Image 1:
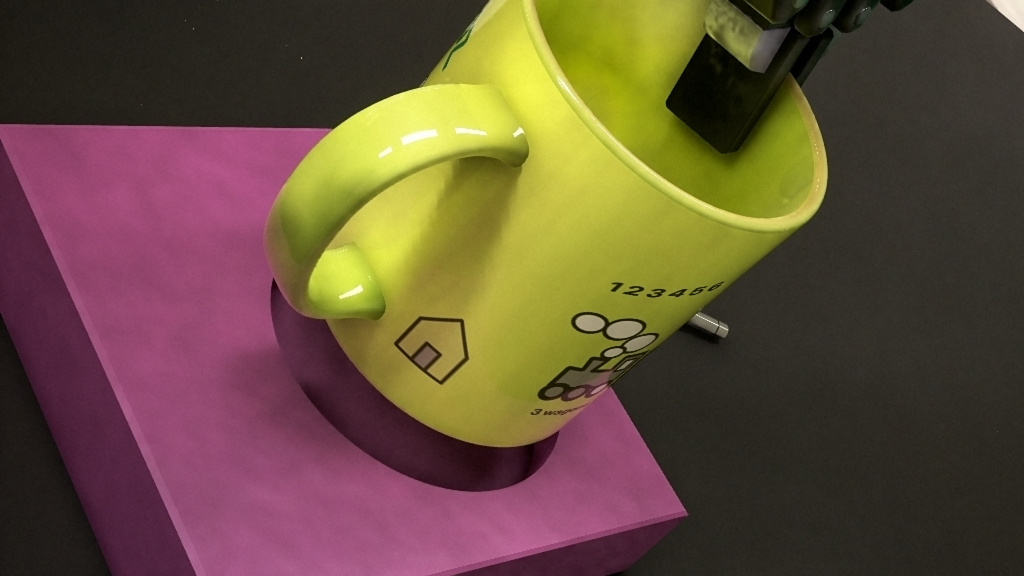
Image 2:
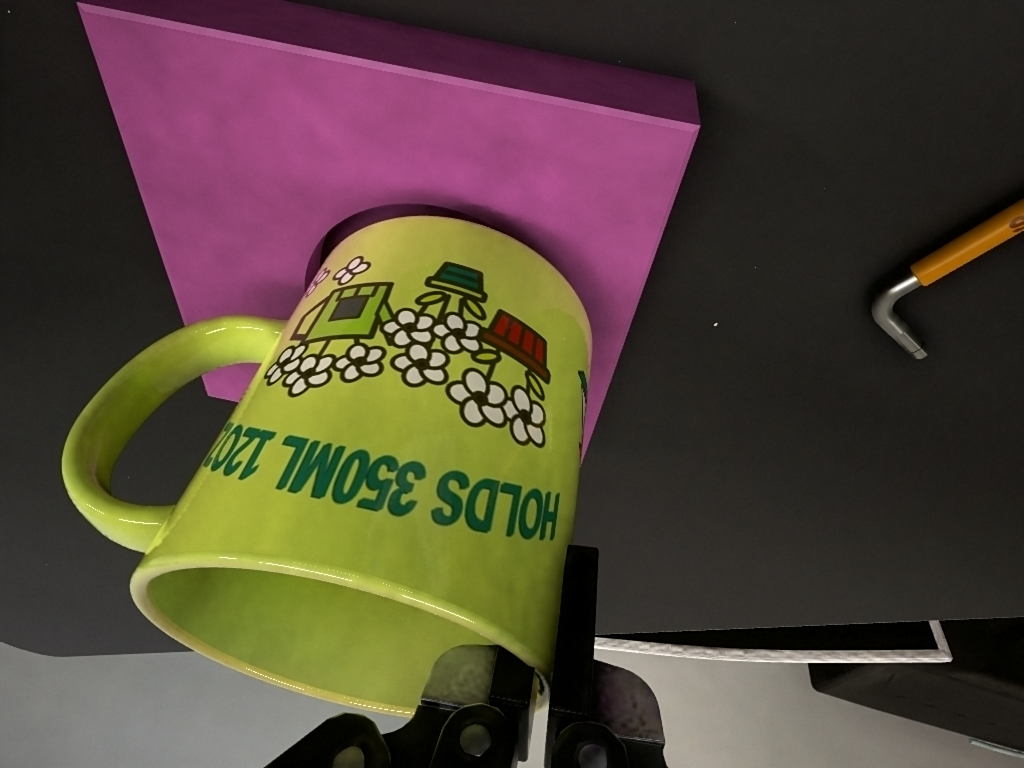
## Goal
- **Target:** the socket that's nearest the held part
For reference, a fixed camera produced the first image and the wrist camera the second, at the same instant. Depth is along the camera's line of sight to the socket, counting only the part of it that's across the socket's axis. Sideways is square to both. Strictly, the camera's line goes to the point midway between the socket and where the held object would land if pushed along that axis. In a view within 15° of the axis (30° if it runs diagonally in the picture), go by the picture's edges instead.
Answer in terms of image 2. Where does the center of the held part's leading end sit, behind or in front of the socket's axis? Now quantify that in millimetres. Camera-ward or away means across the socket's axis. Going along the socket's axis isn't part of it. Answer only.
In front, 8 mm

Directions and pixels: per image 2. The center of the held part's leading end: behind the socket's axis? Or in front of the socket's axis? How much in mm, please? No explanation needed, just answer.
In front, 8 mm

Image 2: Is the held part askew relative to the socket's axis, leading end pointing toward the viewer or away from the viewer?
Toward

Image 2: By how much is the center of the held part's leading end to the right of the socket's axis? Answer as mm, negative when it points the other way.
6

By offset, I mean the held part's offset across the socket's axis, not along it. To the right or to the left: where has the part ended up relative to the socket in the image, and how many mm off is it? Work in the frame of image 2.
To the right, 6 mm
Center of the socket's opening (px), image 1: (421, 349)
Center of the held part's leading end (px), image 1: (449, 308)
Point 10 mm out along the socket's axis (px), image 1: (441, 326)
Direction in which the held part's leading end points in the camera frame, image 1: [-0.56, 0.56, 0.61]
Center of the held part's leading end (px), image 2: (453, 332)
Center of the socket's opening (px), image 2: (434, 325)
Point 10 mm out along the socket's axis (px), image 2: (426, 346)
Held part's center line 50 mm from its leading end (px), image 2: (408, 470)
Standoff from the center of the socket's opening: 8 mm
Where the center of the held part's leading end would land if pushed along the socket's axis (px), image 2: (459, 315)
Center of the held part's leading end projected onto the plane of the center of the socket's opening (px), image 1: (433, 327)

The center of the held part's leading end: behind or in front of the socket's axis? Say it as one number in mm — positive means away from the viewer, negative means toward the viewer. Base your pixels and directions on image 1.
10
